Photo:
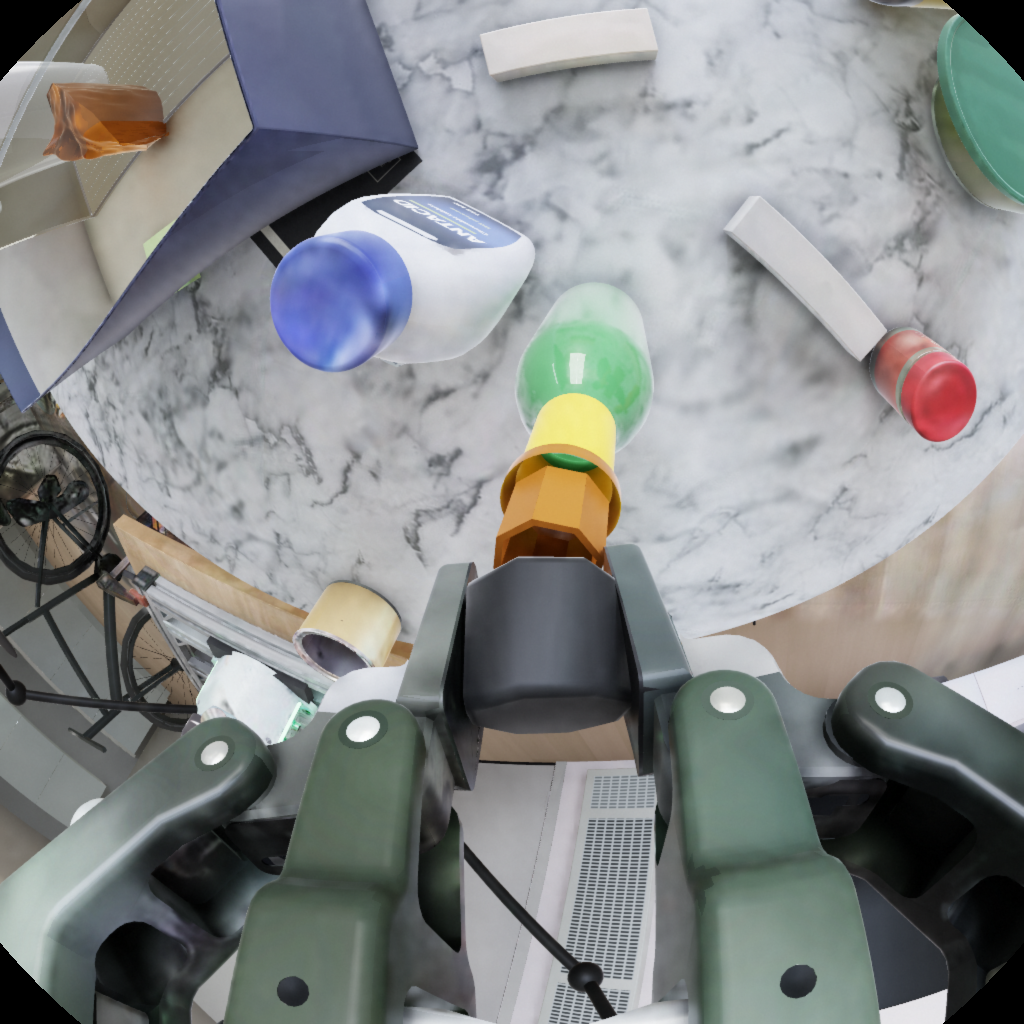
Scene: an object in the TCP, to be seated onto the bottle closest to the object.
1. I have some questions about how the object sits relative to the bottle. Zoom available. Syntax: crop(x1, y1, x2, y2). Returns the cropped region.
crop(320, 380, 720, 780)
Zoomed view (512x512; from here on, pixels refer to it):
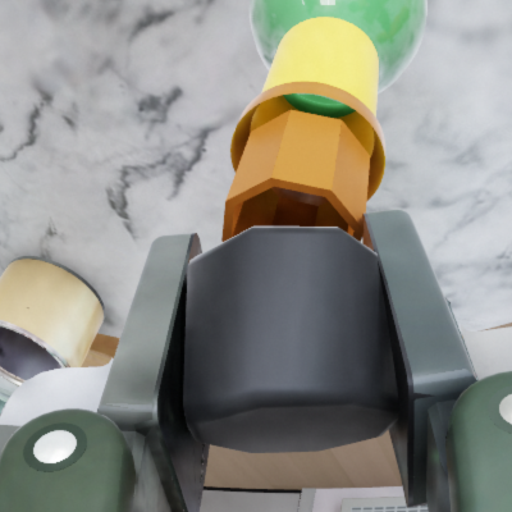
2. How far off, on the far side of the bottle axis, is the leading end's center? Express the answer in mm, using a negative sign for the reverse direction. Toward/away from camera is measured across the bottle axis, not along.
-3.1
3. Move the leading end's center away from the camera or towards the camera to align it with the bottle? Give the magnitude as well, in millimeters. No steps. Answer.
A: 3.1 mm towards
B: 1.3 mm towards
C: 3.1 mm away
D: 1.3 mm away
C
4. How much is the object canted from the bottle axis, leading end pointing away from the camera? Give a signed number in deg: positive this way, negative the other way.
-11.4
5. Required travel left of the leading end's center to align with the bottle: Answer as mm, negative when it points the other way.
+0.5
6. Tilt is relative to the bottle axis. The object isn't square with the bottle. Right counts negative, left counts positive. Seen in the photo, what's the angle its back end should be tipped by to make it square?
14.0°
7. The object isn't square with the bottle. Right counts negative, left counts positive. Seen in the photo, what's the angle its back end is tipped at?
-14.0°
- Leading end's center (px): [285, 274]
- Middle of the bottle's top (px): [290, 236]
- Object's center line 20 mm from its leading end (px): [294, 421]
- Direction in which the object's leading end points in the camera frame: [-0.02, -0.77, 0.64]
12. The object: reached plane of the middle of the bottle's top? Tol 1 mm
No
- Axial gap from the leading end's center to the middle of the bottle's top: 10.3 mm
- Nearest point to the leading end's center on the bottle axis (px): [278, 287]
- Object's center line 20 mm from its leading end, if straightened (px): [255, 404]
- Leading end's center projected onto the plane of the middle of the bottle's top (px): [297, 222]
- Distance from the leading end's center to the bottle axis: 3.1 mm
